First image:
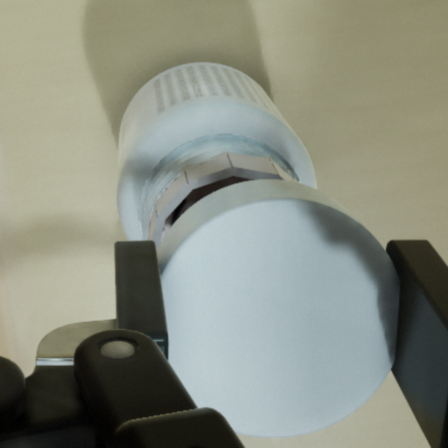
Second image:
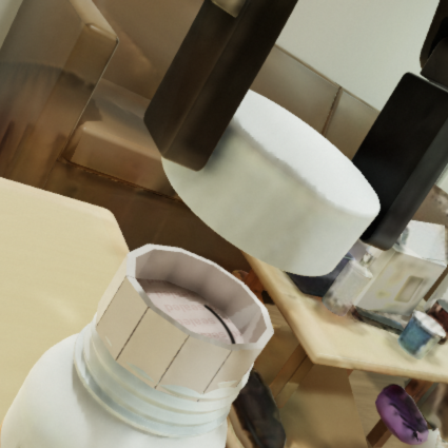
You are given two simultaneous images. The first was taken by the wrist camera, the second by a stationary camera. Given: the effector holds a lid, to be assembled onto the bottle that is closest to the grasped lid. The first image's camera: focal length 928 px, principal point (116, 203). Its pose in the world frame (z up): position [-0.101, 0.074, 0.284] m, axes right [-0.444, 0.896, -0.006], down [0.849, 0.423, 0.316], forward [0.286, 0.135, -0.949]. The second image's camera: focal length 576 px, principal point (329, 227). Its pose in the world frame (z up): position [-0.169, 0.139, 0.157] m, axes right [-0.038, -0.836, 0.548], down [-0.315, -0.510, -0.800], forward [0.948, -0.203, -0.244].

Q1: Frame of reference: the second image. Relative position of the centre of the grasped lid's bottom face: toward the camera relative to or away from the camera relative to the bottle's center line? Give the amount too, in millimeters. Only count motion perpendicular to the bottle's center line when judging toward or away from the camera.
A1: Toward, 2.3 mm
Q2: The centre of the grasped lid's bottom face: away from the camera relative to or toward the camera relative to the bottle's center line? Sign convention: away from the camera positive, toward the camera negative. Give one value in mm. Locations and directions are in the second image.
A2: -2.3
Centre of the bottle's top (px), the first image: (237, 251)
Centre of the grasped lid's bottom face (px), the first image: (264, 293)
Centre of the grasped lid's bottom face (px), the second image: (254, 205)
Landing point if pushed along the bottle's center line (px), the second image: (196, 295)
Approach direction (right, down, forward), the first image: [0.01, -0.32, 0.95]
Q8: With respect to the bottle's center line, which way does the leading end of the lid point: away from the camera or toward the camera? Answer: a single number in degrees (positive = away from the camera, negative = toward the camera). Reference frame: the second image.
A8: 5
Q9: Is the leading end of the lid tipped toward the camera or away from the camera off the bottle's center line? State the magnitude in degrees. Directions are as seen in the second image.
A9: Away, 5°
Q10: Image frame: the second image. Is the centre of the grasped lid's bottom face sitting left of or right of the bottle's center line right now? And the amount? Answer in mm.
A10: Left, 1.1 mm
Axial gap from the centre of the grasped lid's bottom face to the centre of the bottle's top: 25.4 mm
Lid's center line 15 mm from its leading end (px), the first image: (276, 319)
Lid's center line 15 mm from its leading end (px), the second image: (293, 151)
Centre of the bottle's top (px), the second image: (203, 294)
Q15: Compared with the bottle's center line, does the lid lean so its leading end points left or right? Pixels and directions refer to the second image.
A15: Left
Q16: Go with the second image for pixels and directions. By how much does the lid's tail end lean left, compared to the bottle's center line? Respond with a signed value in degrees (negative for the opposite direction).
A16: -3
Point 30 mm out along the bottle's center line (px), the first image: (256, 310)
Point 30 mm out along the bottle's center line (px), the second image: (270, 188)
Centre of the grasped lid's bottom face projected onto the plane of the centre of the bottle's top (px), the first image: (247, 245)
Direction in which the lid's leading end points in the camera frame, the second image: [-0.59, 0.74, 0.32]
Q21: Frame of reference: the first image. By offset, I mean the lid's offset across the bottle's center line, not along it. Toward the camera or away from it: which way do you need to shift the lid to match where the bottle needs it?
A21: Away
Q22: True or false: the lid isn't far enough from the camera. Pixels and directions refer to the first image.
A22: True
